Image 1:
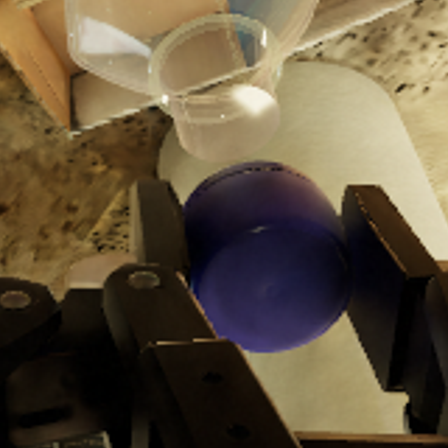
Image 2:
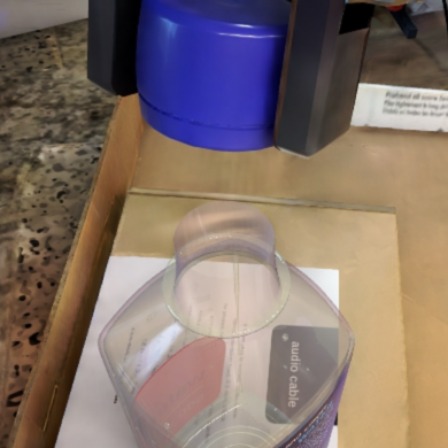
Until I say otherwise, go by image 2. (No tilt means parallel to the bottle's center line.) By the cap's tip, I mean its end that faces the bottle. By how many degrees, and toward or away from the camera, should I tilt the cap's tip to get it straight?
17.5 degrees, away from the camera.

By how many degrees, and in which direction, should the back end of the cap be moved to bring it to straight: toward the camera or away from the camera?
17.5°, toward the camera

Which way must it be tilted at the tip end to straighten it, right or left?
right

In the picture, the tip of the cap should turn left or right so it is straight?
right

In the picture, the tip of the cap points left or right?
left

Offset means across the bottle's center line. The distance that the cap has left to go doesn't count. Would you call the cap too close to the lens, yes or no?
No

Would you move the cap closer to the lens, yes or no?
Yes

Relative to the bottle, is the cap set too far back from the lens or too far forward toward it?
Too far back from the lens, 3.4 mm.
